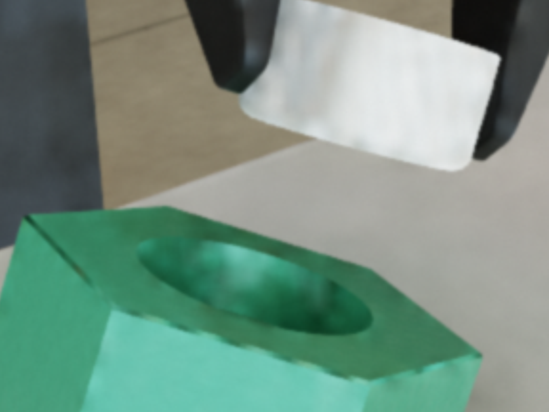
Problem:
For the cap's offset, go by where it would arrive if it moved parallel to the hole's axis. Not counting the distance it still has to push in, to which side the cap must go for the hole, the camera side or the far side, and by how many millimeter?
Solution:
To the far side, 3.4 mm.

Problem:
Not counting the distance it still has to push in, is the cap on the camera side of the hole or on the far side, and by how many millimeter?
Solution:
On the camera side, 3.4 mm.

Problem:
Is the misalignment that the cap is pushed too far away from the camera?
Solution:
No

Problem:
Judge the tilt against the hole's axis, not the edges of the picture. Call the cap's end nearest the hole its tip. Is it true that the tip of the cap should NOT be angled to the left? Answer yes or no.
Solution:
no

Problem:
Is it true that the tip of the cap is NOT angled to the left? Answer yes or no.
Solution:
yes

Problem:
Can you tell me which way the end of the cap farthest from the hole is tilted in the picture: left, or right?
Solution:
Left

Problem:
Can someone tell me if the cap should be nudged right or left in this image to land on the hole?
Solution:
It should be nudged left.

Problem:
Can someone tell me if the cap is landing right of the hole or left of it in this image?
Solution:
It's landing right of it.

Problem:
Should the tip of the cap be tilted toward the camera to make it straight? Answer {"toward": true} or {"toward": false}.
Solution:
{"toward": false}

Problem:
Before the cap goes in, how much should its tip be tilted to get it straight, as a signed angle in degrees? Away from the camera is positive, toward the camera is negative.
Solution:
+8°

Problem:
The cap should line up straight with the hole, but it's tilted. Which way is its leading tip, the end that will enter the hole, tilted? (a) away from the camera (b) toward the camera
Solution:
b
